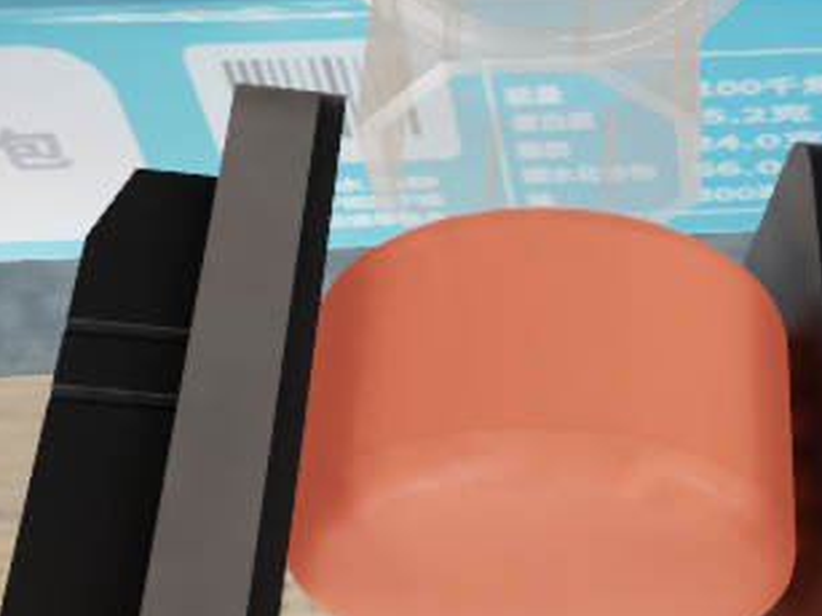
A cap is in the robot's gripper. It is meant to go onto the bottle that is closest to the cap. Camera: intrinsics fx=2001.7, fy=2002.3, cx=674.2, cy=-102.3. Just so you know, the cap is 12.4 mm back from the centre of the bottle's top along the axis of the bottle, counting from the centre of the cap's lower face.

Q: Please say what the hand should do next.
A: Move the cap 1.9 mm left. Then guide it straight on.
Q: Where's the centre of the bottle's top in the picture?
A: (531, 166)
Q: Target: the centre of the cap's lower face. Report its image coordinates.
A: (552, 327)
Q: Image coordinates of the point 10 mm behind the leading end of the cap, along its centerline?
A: (545, 475)
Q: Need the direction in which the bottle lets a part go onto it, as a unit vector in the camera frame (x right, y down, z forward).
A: [0.00, -0.72, 0.69]
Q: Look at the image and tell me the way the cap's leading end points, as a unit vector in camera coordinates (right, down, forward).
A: [0.00, -0.73, 0.68]
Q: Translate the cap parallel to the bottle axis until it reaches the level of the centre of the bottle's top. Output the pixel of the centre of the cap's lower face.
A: (559, 166)
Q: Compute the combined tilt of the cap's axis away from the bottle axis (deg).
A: 1
